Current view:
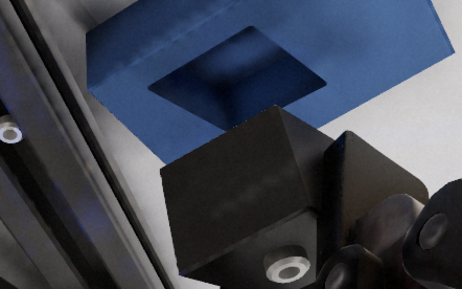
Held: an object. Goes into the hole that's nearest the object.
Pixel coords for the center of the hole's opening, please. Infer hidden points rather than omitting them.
(240, 85)
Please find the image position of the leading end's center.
(258, 158)
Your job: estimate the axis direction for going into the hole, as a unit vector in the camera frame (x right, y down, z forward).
[-0.21, -0.70, 0.68]
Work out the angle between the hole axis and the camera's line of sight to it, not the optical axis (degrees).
39
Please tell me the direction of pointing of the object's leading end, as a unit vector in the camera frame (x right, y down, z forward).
[-0.26, -0.76, 0.60]
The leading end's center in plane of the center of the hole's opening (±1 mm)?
no
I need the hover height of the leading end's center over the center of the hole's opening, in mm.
25
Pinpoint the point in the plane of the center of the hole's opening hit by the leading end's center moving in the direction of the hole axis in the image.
(239, 83)
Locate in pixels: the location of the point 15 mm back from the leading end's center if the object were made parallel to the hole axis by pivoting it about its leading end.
(272, 213)
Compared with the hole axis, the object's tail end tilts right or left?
right
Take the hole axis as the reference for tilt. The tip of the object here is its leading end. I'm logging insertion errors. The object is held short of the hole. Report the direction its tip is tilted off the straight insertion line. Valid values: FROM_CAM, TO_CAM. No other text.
TO_CAM
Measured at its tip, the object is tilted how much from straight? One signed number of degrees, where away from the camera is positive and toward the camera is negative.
-6°
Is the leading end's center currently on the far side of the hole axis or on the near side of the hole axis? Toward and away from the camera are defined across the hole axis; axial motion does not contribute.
near side
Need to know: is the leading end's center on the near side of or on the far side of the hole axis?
near side
